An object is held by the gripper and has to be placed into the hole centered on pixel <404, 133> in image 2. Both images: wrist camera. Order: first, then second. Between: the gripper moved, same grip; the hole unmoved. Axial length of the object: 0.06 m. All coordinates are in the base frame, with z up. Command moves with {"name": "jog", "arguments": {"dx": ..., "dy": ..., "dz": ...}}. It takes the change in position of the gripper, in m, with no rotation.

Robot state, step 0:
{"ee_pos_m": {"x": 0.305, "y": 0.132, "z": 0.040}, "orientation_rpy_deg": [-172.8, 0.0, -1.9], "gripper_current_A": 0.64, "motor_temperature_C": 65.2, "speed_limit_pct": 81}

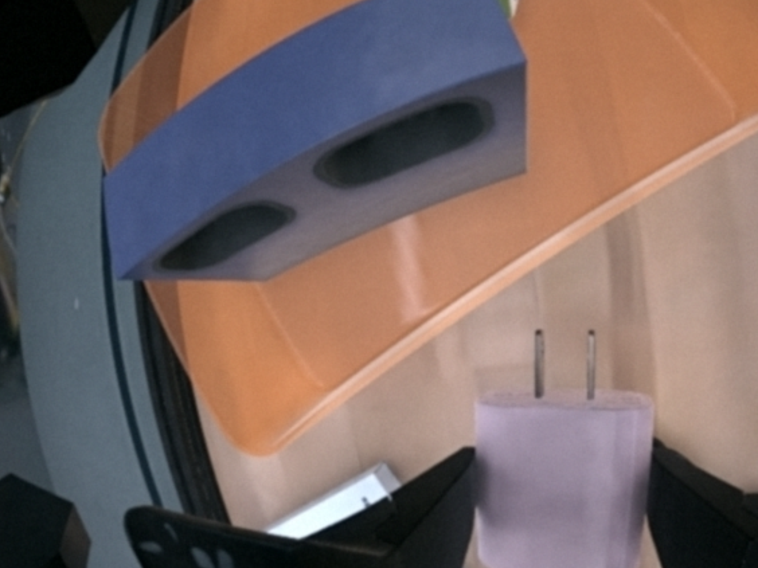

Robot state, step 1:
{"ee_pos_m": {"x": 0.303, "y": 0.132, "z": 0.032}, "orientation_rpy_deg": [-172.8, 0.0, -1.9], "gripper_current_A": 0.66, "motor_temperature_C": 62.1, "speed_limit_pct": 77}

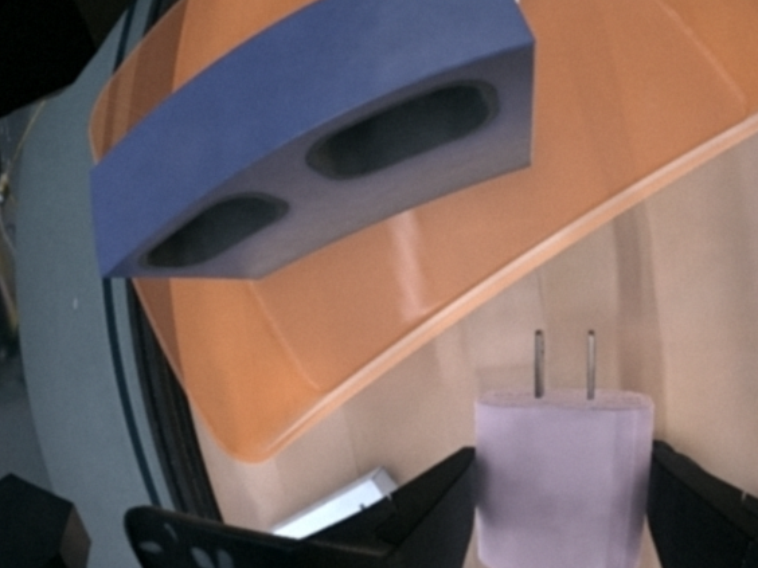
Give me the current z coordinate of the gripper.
0.032

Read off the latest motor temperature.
62.1 C

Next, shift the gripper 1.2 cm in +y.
{"name": "jog", "arguments": {"dx": 0.000, "dy": 0.012, "dz": 0.000}}
